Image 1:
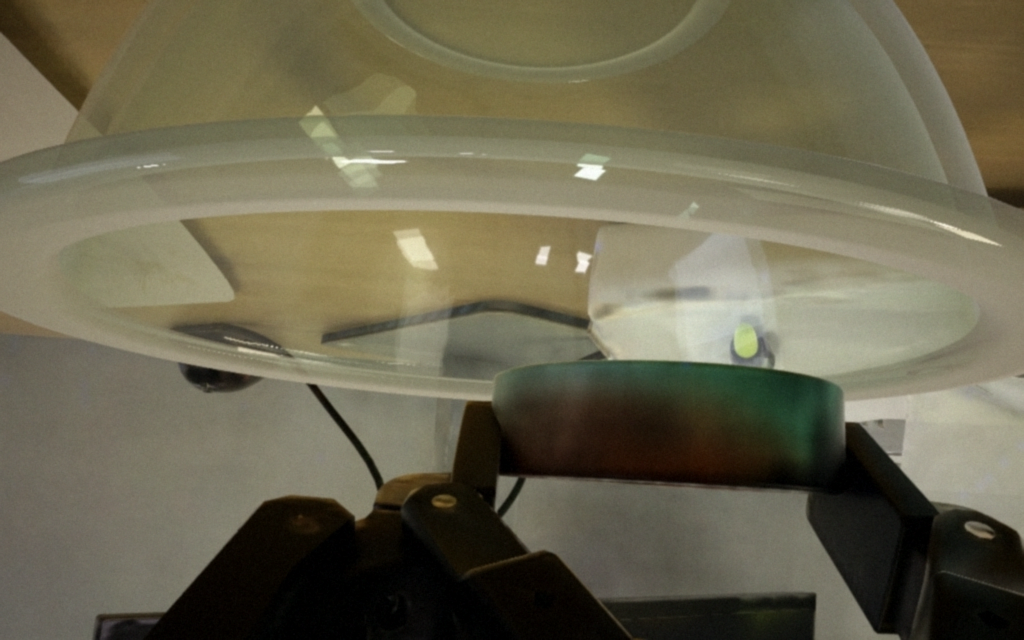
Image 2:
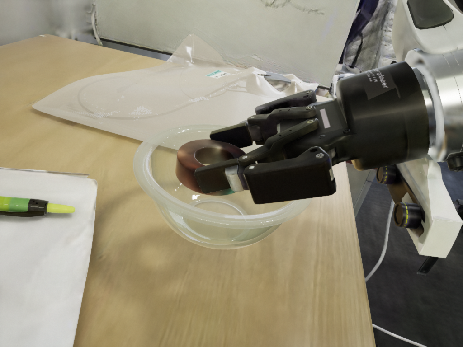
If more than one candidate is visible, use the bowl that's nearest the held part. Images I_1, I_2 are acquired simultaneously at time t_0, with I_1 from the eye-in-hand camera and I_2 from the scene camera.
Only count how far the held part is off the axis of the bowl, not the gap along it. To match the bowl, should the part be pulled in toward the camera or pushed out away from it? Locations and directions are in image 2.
Pushed out
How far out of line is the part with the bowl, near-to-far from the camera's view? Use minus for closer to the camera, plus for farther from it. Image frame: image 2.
-28.5 mm
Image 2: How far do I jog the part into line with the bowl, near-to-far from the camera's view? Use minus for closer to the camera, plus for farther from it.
+28.5 mm
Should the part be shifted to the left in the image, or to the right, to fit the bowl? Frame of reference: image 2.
It should be shifted to the right.
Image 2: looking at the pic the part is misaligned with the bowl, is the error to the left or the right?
to the left
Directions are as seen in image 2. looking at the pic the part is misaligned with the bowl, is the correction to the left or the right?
to the right
